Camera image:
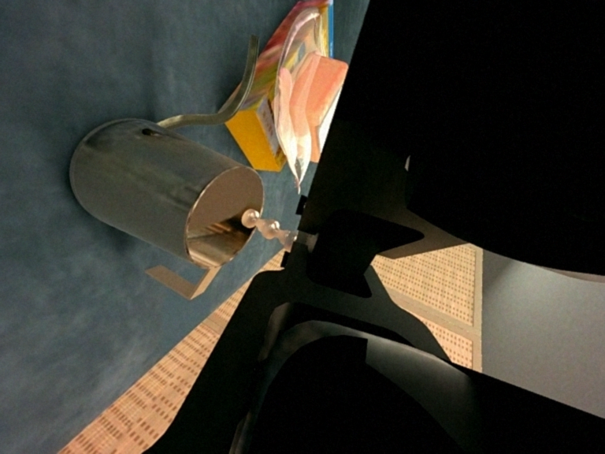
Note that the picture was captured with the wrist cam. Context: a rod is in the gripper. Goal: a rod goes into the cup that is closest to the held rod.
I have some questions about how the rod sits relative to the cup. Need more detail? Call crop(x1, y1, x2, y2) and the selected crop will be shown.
crop(130, 90, 360, 320)
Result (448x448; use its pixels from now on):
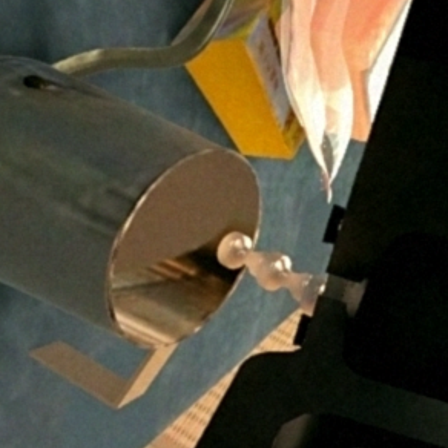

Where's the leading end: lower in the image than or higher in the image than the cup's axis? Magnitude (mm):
Higher, 5.2 mm

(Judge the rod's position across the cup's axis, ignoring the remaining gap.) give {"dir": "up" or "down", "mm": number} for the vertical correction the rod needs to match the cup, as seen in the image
{"dir": "down", "mm": 5.2}

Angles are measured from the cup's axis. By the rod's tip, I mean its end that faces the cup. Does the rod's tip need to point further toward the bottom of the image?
Yes

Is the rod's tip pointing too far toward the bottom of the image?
No

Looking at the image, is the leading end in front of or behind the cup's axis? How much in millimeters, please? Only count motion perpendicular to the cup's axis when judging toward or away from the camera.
Behind, 4.3 mm

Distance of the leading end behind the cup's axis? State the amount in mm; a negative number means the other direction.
+4.3

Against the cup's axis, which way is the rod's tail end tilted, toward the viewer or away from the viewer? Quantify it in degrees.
Toward, 7.5°

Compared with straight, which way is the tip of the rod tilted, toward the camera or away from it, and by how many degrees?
Away from the camera, 7.5°

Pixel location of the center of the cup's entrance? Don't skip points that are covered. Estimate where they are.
(200, 252)

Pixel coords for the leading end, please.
(229, 247)

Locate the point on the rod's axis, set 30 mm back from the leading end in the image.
(305, 287)

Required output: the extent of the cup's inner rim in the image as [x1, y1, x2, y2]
[112, 153, 259, 344]

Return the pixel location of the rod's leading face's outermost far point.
(239, 252)

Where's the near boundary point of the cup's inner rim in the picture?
(130, 222)

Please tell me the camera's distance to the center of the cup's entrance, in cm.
13.1 cm

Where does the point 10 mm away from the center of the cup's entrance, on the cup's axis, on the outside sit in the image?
(227, 264)

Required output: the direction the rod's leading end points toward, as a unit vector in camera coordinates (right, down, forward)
[-0.83, -0.41, 0.39]

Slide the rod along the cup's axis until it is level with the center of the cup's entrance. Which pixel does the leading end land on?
(215, 240)
